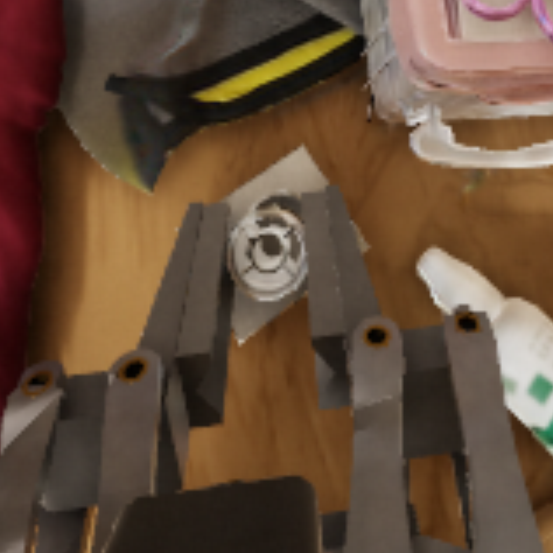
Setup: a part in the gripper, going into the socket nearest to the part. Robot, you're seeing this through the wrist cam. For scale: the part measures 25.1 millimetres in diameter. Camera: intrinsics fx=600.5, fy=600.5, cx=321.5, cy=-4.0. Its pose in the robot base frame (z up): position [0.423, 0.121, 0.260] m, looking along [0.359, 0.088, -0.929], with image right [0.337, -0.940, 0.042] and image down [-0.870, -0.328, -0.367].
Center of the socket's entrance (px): (281, 230)
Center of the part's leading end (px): (273, 243)
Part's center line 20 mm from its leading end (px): (270, 248)
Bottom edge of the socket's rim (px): (280, 271)
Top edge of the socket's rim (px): (282, 190)
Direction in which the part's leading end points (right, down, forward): [-0.03, 0.31, 0.95]
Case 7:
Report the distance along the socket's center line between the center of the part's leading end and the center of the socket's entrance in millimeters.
Can't tell exactly when looking along the axis: about 0 to 8 mm. A side view would help.
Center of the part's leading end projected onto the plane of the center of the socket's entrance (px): (273, 243)
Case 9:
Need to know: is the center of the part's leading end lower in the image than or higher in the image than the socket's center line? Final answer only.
Lower
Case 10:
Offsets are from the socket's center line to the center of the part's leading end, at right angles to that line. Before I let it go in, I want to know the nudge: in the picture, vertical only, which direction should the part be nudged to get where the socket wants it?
Up
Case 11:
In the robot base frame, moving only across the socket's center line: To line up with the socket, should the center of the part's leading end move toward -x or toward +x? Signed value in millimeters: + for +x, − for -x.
4.8
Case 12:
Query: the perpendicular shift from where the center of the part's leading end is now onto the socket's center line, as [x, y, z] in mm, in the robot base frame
[4.8, -1.0, 0.0]
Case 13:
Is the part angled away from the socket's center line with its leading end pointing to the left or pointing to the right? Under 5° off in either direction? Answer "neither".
neither
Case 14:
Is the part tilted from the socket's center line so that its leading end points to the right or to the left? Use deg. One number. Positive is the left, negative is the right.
0
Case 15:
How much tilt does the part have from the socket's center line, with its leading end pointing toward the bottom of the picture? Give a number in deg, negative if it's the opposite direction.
-4
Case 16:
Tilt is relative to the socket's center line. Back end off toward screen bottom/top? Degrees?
Toward screen bottom, 4°
